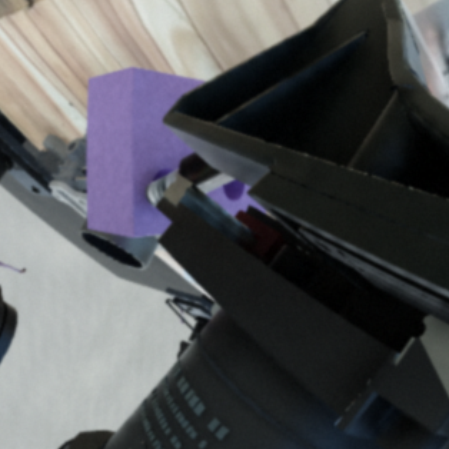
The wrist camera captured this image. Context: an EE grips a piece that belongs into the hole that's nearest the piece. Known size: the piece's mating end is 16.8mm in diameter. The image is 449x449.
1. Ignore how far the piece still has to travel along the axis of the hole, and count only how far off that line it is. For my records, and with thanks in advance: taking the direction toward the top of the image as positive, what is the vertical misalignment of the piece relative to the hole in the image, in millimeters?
-3.9 mm
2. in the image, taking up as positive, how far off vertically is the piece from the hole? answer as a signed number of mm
-3.9 mm
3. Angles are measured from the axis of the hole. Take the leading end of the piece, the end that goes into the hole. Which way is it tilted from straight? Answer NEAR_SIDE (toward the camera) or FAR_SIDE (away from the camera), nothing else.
NEAR_SIDE
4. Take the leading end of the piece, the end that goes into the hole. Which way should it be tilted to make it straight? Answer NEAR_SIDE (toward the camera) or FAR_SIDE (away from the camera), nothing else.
FAR_SIDE
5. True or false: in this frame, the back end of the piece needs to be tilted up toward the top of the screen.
False
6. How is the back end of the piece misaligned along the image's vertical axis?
Tilted up
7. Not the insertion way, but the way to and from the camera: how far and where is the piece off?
9.7 mm too close to the camera
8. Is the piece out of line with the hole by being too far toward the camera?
Yes
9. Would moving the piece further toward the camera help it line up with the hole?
No
